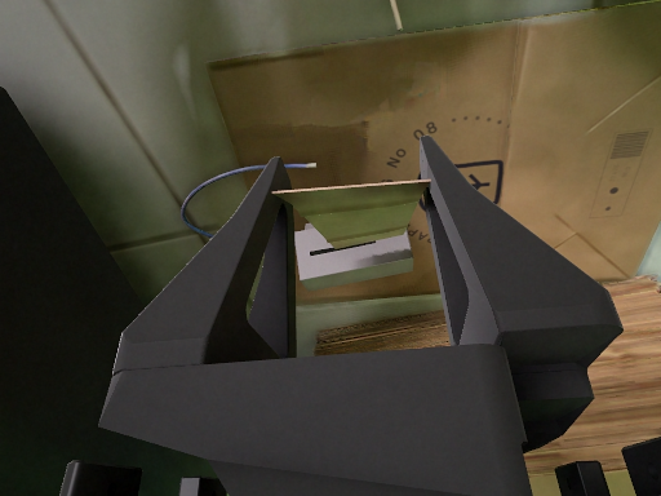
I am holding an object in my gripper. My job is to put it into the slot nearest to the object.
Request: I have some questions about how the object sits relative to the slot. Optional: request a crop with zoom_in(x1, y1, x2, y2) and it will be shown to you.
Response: zoom_in(180, 0, 560, 380)
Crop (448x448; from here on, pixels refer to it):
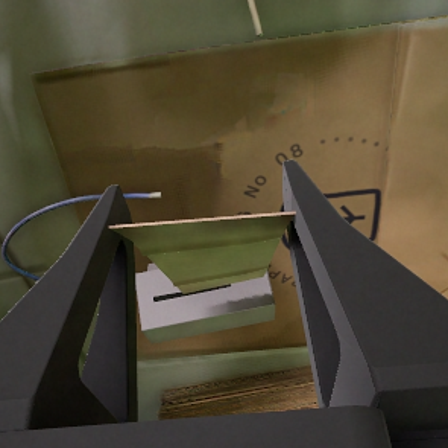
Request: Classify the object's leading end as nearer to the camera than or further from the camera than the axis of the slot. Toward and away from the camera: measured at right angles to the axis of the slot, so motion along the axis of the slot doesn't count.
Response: nearer
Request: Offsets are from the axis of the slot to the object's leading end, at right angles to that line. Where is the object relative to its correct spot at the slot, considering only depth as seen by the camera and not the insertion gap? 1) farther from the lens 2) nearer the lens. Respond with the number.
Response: 2
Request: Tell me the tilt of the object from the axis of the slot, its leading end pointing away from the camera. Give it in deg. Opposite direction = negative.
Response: 15
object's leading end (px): (223, 284)
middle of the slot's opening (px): (191, 291)
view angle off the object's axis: 6°
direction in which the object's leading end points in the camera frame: [0.12, 0.09, 0.99]
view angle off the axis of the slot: 22°
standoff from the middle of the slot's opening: 22.5 mm
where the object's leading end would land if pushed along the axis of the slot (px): (226, 298)
